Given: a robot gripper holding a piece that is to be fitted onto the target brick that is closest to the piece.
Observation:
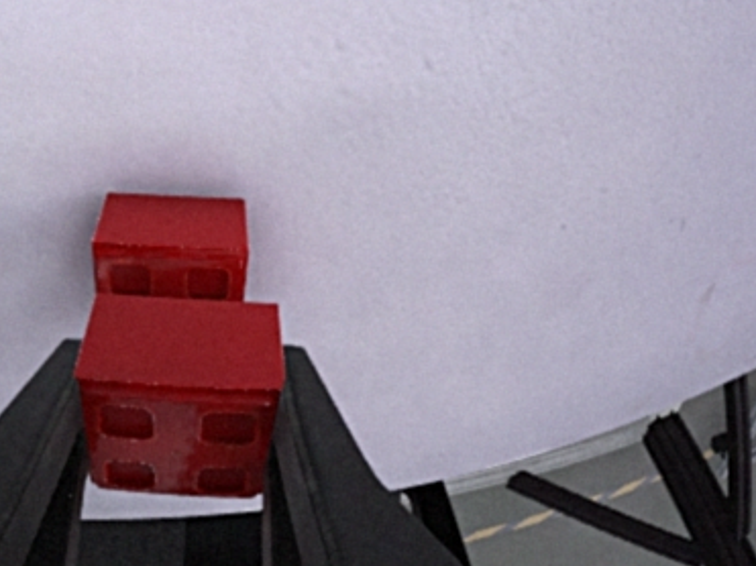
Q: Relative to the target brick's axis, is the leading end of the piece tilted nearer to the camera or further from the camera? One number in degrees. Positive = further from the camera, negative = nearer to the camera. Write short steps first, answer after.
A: If it were straight, the piece would be seen about 47° from end-on
It's seen about 48° from end-on
Its tail end leans 48 - 47 = 1° further from the camera, so its leading end points nearer to the camera
So: -1
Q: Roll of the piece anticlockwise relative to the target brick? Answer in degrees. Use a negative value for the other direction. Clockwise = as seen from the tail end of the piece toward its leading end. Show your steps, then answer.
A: Across its leading end, its midline runs from (100, 354) to (269, 363)
Matched to the target brick, that would run from (100, 353) to (269, 364)
So it's rolled about 0°
So: 0
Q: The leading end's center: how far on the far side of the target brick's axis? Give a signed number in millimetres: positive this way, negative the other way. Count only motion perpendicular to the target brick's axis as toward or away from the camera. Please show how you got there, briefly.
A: Leading end at (184, 360), target brick at (168, 311)
Gap along the axis ≈ 16.5 mm
Pushed straight on, it lands at (188, 301)
Its miss has a component of 11.4 px nearer to the camera
Scale that way ≈ 3.59 px/mm
Offset = 11.4 / 3.59 = 3.2 mm
So: -3.2
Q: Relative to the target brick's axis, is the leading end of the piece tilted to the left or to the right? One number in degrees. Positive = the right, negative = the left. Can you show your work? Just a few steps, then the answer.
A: Leading end at (184, 360)
20 mm back along its center line: (176, 449)
If it were straight, that would be at (178, 448)
The difference has a component of 1.8 px to the left
At about 6.32 px/mm, that's 1.8 / 6.32 = 0.3 mm
Its tail end leans asin(0.3 / 20) = 1° that way, so its leading end points to the right
So: 1
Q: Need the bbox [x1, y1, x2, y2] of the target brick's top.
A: [95, 252, 243, 361]
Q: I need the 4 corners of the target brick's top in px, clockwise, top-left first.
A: (95, 252), (243, 260), (232, 361), (103, 353)
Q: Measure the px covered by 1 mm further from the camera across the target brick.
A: 3.5
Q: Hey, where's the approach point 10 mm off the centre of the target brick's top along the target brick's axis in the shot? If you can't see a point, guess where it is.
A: (164, 345)
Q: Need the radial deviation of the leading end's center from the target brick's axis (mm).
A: 5.0
